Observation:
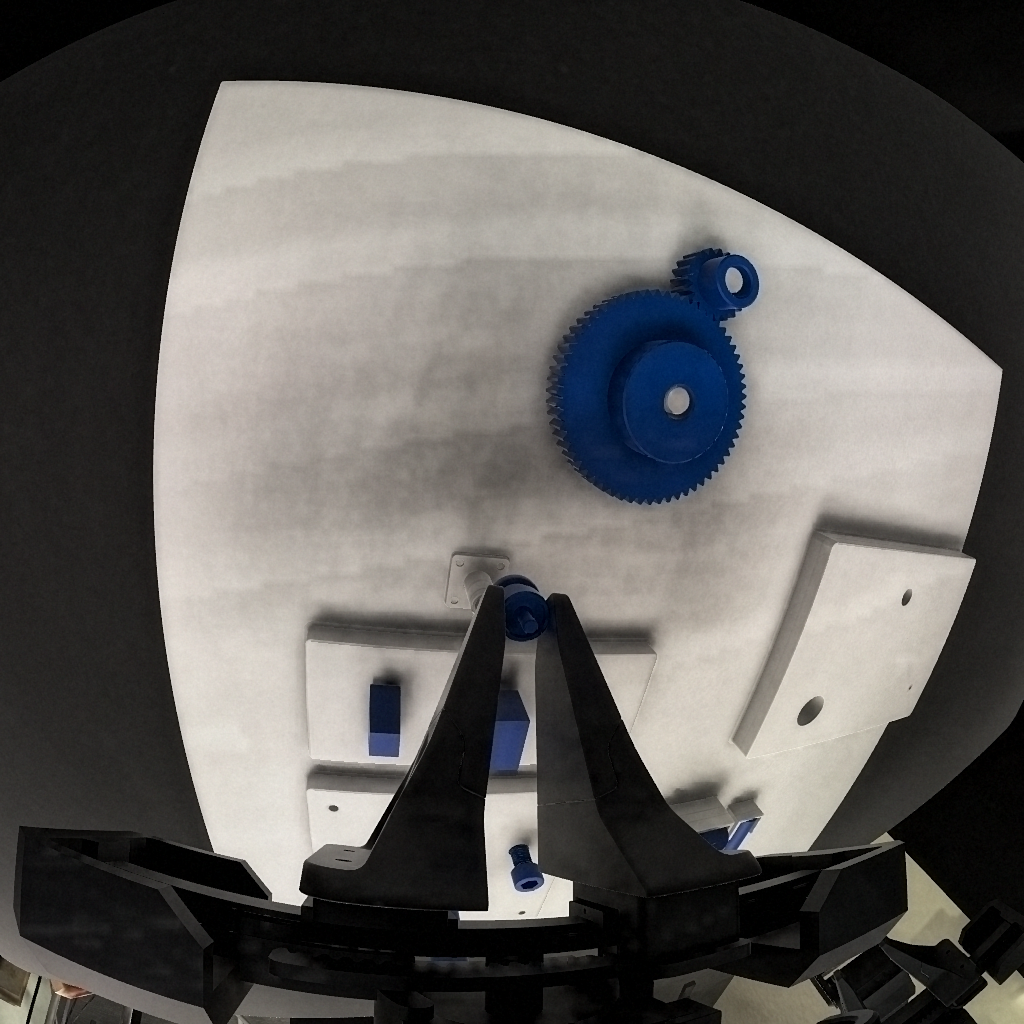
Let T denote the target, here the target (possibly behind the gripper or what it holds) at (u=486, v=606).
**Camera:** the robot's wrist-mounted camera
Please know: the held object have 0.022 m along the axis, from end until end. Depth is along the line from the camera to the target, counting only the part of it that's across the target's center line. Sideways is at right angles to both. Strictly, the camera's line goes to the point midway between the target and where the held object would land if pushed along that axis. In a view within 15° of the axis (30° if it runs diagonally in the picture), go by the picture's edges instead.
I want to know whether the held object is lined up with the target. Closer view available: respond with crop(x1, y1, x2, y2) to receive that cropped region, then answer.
crop(430, 540, 590, 700)
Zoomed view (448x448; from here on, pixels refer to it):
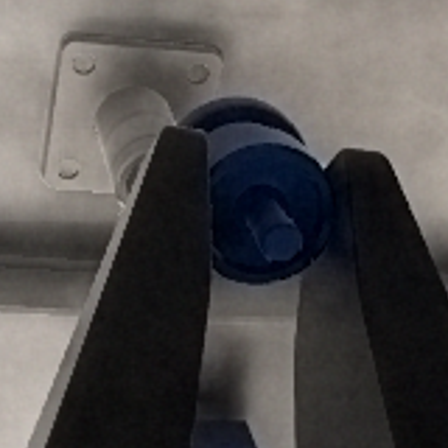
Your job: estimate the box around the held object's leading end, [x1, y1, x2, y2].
[159, 95, 304, 235]
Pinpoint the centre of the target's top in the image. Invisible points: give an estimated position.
(157, 185)
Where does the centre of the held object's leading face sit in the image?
(232, 166)
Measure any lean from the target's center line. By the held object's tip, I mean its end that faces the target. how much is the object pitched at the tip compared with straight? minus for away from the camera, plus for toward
-9°
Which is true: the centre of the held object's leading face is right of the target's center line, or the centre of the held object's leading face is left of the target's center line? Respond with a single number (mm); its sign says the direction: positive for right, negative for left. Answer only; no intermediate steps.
7
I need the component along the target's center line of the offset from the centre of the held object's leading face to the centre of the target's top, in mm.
3 mm
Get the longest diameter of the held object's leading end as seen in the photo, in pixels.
148 px
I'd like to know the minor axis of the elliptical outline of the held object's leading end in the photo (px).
138 px
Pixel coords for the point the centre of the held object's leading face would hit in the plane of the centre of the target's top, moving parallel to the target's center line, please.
(224, 151)
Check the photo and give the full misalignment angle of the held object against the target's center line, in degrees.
9°
